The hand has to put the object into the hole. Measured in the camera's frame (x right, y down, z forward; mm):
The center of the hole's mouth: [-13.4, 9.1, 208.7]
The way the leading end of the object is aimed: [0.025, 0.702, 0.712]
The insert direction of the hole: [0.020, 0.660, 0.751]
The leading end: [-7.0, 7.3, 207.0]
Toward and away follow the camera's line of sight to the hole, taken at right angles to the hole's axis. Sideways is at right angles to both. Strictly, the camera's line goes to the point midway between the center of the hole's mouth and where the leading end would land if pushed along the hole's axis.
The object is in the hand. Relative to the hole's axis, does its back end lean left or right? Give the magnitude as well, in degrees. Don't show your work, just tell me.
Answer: 0°
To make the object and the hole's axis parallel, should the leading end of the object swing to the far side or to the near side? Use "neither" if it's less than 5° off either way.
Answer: neither
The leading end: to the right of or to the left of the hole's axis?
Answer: right
